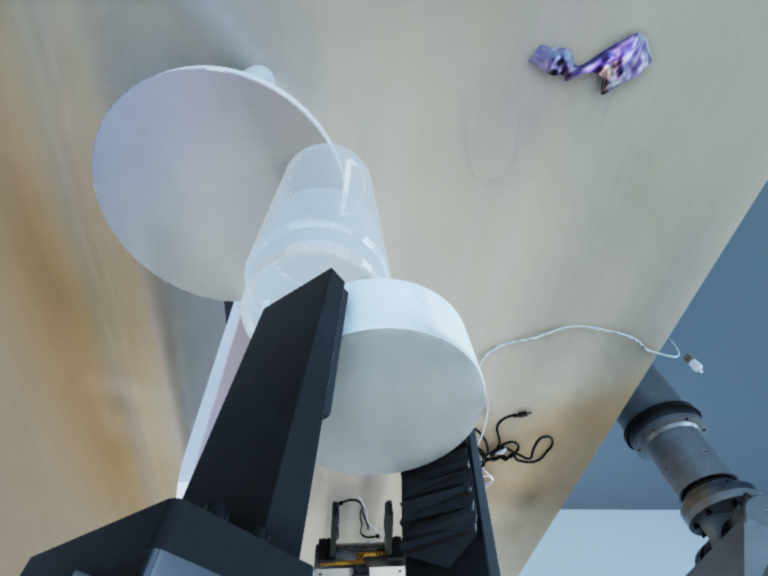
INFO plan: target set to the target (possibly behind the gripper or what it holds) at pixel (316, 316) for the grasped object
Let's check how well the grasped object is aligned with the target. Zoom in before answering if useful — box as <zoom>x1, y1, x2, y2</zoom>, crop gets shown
<zoom>90, 70, 540, 520</zoom>
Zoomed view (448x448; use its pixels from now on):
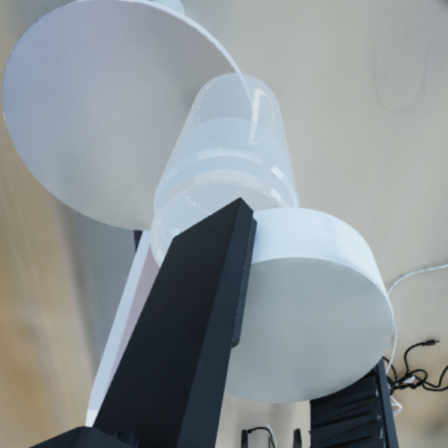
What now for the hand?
Shift the grasped object 24.0 mm left and 5.9 mm away from the camera. Then slide it straight on.
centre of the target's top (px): [225, 245]
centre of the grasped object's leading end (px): [284, 285]
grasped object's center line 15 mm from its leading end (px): [287, 314]
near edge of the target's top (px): [222, 179]
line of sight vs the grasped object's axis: 42 deg
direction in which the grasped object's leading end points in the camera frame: [-0.08, -0.54, 0.84]
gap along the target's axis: 32.8 mm
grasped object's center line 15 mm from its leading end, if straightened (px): [286, 314]
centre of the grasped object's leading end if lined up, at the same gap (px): [220, 297]
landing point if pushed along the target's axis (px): [280, 234]
